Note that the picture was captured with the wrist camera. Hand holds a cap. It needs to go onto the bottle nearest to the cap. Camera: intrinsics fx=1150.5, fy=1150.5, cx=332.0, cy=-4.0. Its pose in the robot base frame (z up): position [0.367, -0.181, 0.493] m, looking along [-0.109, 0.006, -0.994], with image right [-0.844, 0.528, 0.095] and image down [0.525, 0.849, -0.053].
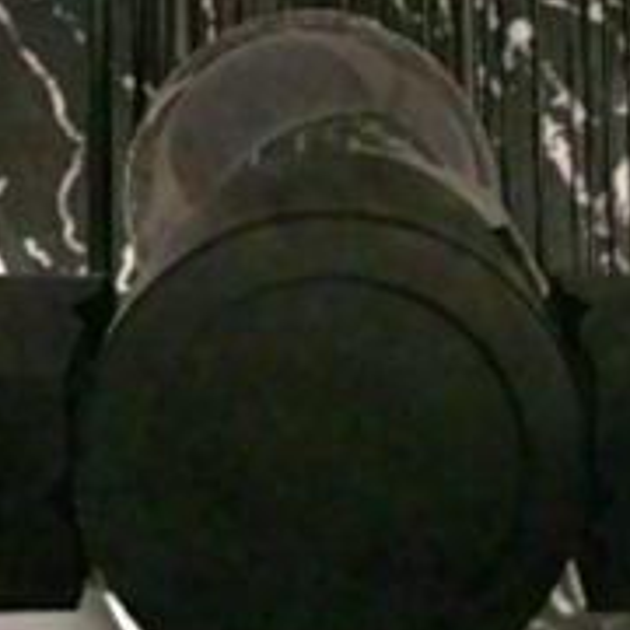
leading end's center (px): (333, 342)
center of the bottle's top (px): (395, 323)
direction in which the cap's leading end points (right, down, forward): [0.01, -0.05, 1.00]
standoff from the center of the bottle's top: 6.2 mm
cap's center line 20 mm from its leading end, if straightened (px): (362, 416)
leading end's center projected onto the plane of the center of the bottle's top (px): (326, 325)

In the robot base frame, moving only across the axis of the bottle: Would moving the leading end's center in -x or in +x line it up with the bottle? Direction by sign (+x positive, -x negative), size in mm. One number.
-5.3

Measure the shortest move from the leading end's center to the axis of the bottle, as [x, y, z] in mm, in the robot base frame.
[-5.3, 3.3, 0.0]

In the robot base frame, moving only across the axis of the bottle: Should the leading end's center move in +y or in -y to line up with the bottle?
+y

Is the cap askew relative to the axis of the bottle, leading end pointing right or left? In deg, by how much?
right, 5.8 degrees

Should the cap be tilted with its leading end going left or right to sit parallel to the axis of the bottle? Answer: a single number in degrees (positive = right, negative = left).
-5.8

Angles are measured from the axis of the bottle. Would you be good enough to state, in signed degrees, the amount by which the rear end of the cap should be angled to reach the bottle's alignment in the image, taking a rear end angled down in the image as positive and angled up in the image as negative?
-6.1°
